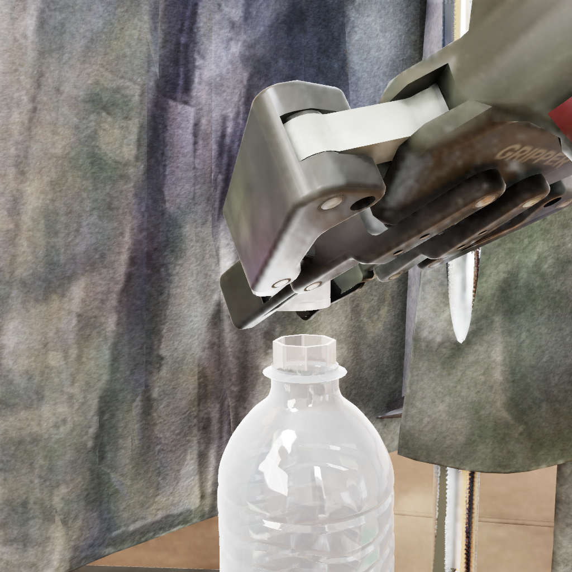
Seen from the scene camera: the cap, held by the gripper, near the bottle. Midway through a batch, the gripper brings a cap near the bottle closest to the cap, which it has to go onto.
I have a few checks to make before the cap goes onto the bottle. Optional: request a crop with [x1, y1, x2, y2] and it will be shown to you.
[200, 260, 370, 430]
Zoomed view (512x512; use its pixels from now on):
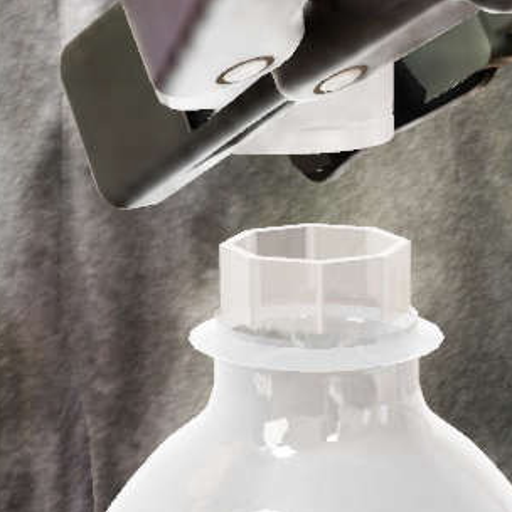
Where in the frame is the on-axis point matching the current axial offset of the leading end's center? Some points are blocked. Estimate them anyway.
[313, 136]
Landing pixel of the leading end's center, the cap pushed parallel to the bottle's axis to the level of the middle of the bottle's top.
[276, 243]
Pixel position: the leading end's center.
[275, 136]
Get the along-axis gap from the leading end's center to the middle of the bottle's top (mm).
13.2 mm
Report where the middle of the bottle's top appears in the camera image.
[314, 242]
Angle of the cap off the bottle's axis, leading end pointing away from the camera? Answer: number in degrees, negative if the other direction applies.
-1
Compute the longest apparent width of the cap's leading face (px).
234 px
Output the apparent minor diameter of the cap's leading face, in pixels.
34 px
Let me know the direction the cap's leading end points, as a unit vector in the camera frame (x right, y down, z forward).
[0.01, 0.99, 0.11]
